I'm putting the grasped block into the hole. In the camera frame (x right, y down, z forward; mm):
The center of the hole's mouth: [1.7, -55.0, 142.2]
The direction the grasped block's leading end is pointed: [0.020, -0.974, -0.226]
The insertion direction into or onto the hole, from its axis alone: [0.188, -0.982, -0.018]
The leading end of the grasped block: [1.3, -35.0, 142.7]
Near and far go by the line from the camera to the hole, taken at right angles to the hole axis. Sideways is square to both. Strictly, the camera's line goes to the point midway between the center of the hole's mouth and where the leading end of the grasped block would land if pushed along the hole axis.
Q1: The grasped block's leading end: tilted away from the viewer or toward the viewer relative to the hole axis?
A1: toward
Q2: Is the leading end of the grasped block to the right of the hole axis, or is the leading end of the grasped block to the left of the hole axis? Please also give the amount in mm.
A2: right, 3 mm
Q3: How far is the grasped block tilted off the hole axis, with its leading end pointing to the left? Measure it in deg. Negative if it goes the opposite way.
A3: +10.0
